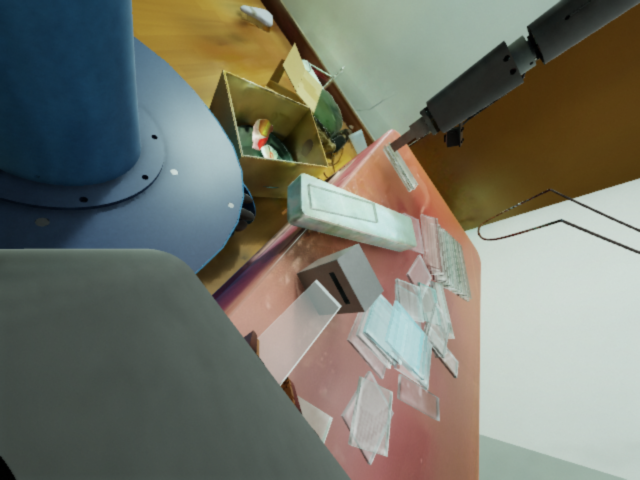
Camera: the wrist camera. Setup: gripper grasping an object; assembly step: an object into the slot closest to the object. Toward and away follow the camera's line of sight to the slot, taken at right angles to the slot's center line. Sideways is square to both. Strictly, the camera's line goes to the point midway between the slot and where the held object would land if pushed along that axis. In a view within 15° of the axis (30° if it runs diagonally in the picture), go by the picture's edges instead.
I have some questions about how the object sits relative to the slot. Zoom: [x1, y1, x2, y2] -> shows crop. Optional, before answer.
[210, 240, 360, 390]
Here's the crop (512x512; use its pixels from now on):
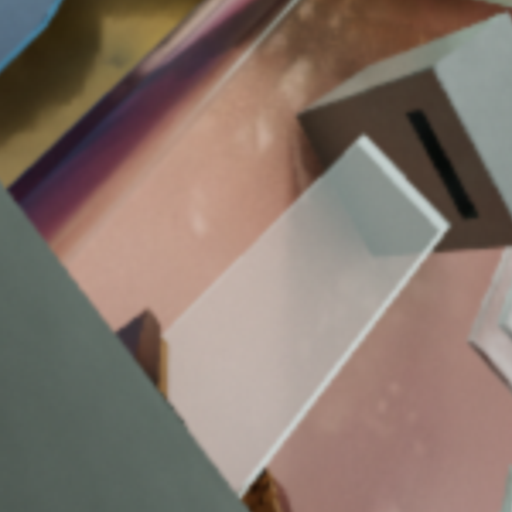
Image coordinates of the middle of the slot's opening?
x=442, y=165
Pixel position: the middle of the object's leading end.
x=402, y=183
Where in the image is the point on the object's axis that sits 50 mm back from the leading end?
x=247, y=358
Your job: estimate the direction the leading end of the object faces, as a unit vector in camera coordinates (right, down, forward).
[0.58, -0.46, 0.68]
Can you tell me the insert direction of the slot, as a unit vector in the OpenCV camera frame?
[0.64, -0.37, 0.67]
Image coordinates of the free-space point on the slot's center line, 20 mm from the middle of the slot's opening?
x=388, y=213
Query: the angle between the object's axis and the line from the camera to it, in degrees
55°
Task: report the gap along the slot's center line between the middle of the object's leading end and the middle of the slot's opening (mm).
12 mm
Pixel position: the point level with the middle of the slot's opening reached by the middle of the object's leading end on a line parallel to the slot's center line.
x=434, y=155
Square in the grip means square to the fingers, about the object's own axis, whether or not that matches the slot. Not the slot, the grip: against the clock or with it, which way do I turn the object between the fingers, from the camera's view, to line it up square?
with
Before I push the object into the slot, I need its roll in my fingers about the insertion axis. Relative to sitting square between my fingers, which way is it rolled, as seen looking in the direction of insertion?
Counterclockwise
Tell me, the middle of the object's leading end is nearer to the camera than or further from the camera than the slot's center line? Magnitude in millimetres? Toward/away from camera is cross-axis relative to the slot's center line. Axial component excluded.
0 mm
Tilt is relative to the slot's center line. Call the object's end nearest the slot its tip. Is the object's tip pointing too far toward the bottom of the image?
No
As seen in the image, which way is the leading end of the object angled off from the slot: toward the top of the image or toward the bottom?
top
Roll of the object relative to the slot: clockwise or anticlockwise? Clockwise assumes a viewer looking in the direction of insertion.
anticlockwise
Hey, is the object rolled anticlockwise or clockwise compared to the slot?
anticlockwise
